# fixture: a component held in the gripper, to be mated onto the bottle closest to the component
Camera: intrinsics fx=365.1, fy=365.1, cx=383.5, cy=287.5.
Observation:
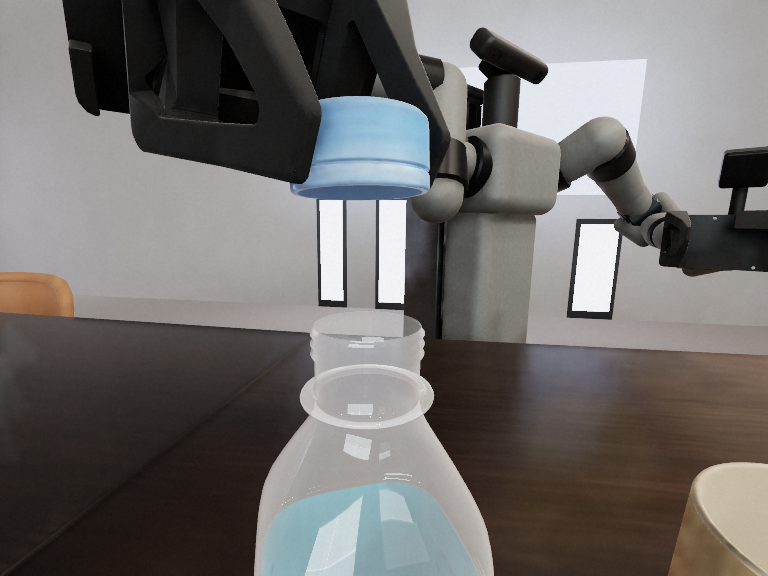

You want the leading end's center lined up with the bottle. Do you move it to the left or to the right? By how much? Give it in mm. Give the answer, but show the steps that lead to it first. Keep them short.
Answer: Leading end at (360,193), bottle at (367,326)
Gap along the axis ≈ 30.5 mm
Pushed straight on, it lands at (360,325)
Its miss has a component of 7.0 px to the left
Scale that way ≈ 4.21 px/mm
Offset = 7.0 / 4.21 = 1.7 mm
Final answer: 1.7 mm right
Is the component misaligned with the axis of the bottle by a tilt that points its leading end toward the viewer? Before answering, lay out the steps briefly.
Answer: If it were straight, the component would be seen about 94° from end-on
It's seen about 97° from end-on
Its upper end leans 97 - 94 = 3° away from the viewer, so its leading end points toward the viewer
Final answer: yes
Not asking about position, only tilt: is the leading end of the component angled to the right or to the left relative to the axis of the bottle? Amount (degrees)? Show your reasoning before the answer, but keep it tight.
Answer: Leading end at (360,193)
10 mm back along its center line: (359,147)
If it were straight, that would be at (360,146)
The difference has a component of 1.2 px to the left
At about 4.55 px/mm, that's 1.2 / 4.55 = 0.3 mm
Its upper end leans asin(0.3 / 10) = 2° that way, so its leading end points to the right
Final answer: 2° right
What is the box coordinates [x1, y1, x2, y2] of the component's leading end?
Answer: [290, 183, 429, 200]
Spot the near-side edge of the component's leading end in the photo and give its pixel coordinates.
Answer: (359,183)
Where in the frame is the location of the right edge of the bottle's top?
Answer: (424,326)
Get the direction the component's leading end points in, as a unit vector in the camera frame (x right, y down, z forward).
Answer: [0.02, 0.99, 0.14]
